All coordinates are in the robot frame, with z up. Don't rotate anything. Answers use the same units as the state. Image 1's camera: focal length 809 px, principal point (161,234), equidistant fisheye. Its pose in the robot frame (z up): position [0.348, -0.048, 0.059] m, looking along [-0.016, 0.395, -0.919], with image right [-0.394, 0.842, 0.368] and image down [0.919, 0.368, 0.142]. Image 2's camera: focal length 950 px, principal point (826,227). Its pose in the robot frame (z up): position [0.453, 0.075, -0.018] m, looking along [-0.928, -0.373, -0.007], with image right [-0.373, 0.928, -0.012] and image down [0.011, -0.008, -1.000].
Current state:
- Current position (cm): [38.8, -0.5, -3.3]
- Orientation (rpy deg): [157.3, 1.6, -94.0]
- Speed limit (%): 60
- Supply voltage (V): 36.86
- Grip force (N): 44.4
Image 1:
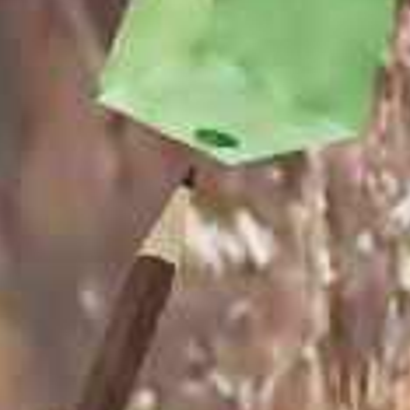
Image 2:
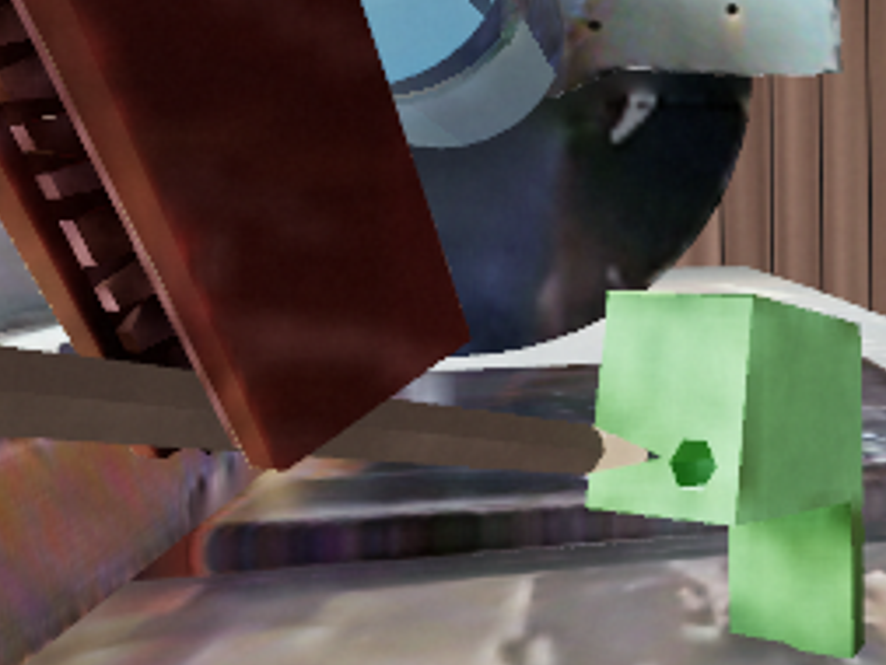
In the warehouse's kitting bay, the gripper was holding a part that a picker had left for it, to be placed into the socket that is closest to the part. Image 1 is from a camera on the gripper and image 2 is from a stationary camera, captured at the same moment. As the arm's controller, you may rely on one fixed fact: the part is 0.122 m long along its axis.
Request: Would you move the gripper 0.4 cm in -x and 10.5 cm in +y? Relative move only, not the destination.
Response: [-0.4, 10.5, 0.0]
